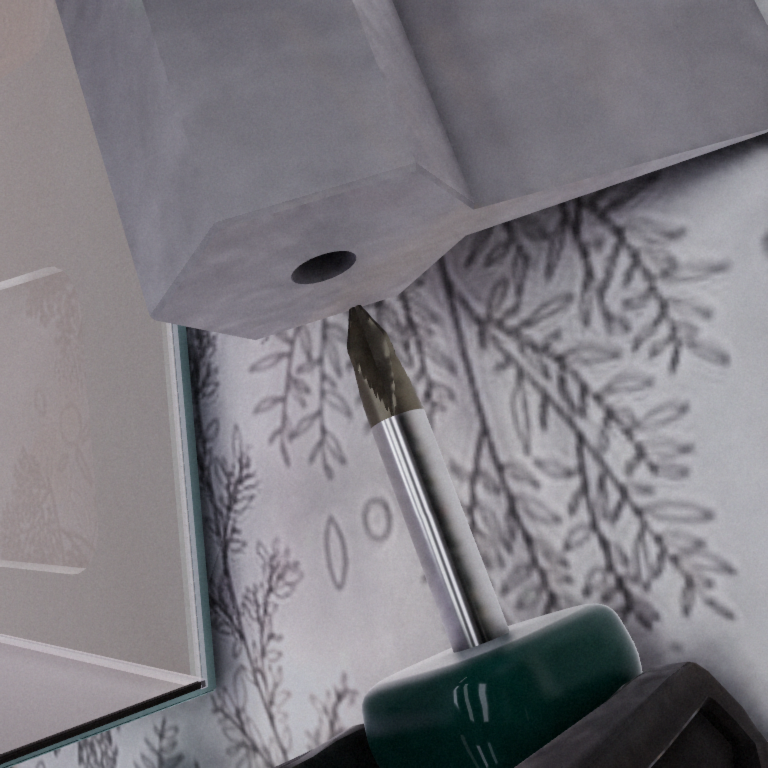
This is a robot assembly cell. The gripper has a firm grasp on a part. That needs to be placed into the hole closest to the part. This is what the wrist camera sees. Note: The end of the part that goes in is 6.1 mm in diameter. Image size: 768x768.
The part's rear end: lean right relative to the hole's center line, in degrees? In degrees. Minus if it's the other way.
+1
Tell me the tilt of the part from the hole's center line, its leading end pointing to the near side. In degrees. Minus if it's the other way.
+1
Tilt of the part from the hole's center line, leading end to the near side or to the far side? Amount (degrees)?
1 deg to the near side
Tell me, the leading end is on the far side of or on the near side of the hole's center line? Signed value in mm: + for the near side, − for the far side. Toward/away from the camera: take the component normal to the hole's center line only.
-7
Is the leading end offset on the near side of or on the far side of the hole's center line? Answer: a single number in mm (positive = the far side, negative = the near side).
+7
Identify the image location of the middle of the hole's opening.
(323, 267)
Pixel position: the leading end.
(355, 308)
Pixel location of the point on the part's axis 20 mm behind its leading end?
(419, 478)
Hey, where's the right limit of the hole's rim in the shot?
(356, 256)
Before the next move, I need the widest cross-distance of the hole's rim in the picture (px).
69
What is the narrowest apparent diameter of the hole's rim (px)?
25
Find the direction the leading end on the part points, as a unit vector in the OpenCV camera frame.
[-0.35, -0.91, 0.22]
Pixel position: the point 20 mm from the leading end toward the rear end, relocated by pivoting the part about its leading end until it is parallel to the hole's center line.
(416, 479)
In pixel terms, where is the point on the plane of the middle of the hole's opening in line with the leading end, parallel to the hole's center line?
(346, 285)
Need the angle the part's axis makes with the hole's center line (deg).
1
